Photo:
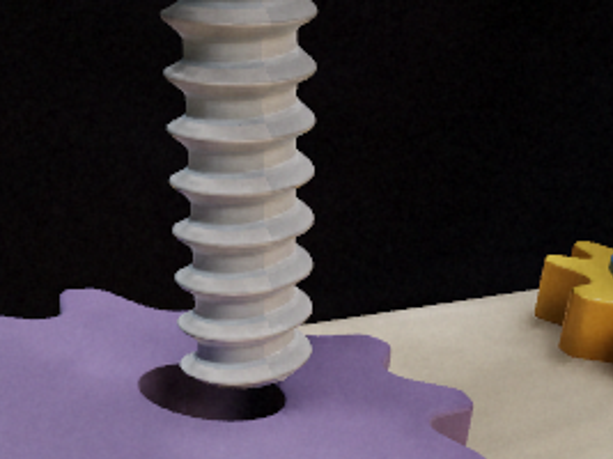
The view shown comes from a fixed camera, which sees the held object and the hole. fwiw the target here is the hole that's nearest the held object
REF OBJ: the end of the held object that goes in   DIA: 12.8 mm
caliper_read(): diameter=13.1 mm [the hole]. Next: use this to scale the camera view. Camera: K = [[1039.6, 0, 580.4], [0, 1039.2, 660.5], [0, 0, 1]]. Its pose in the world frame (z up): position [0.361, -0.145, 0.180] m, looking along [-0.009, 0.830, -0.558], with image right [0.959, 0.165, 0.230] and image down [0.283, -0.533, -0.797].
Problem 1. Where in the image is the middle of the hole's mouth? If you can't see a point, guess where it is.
(213, 389)
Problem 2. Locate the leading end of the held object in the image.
(241, 372)
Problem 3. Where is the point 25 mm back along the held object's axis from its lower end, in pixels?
(234, 76)
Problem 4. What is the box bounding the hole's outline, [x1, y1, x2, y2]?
[138, 361, 285, 420]
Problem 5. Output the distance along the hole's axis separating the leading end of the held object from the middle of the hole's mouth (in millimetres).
2.0 mm
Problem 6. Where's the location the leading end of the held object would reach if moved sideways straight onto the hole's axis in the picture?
(214, 370)
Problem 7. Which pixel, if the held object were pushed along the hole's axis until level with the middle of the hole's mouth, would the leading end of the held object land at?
(240, 392)
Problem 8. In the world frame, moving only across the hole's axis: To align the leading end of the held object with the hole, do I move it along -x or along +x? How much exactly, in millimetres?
-x, 2.1 mm
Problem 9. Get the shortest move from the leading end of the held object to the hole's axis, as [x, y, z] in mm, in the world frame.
[-2.1, -1.1, 0.0]
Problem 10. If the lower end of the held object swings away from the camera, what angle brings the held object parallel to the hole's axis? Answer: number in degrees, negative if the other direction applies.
1
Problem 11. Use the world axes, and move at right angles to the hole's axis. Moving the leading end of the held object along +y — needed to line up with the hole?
No
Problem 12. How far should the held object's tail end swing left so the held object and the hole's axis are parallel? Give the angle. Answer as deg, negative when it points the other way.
-4
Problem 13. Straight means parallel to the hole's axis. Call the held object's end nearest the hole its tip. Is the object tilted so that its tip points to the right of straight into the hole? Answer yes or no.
yes
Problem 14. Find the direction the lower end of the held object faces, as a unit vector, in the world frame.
[0.07, 0.01, -1.00]
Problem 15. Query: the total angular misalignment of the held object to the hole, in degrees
4°
